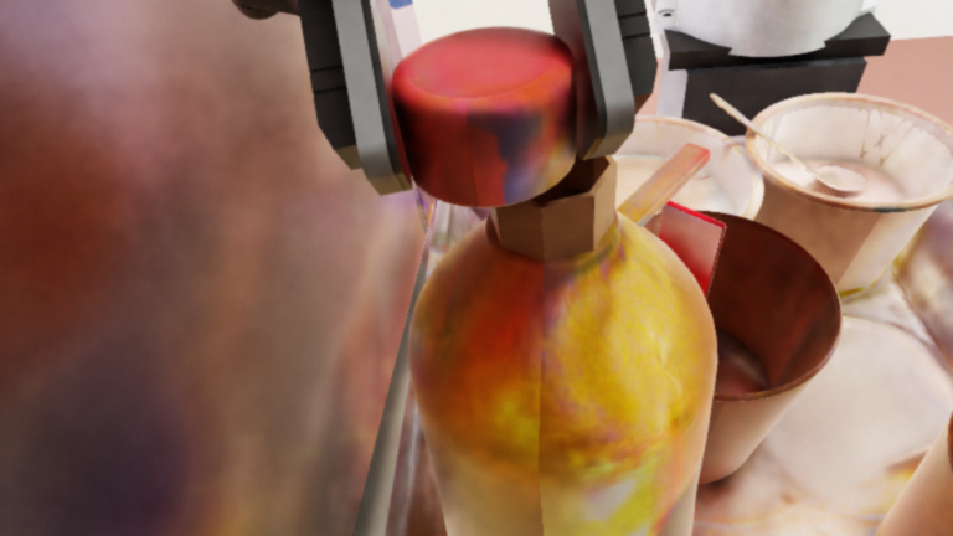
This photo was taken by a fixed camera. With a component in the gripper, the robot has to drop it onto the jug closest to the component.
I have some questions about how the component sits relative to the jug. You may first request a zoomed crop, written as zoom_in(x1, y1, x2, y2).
zoom_in(220, 0, 690, 470)
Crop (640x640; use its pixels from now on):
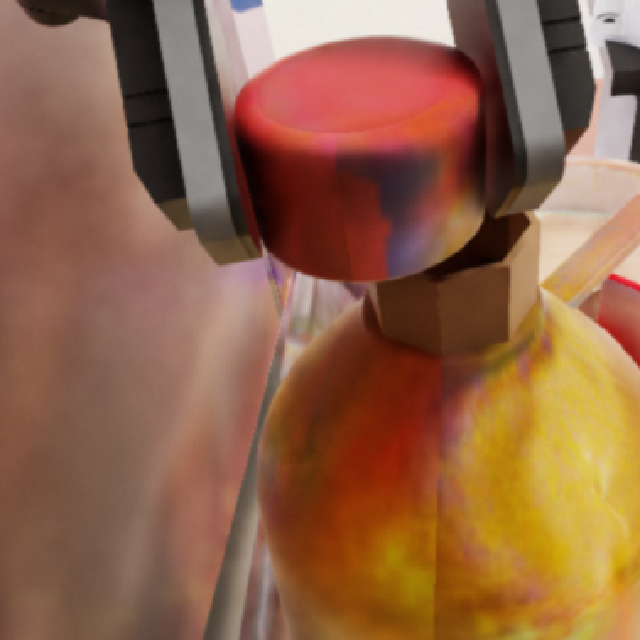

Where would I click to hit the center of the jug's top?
[446, 223]

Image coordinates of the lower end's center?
[371, 215]

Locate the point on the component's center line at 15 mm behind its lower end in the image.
[359, 128]

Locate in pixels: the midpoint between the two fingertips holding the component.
[371, 181]

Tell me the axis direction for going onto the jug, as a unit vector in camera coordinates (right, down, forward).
[0.14, 0.68, 0.72]

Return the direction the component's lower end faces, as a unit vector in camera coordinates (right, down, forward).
[0.13, 0.69, 0.71]

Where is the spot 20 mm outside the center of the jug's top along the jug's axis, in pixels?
[440, 112]

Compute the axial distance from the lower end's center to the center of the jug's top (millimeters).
6.2

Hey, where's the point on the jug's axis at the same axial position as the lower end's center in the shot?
[444, 191]

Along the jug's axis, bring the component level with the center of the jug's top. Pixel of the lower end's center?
[375, 246]

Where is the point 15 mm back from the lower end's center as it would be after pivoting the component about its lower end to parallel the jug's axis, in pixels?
[359, 129]

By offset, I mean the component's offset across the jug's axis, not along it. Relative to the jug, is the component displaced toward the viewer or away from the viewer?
Toward the viewer

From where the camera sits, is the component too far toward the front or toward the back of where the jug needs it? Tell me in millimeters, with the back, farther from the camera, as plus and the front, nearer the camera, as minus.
-4.1 mm
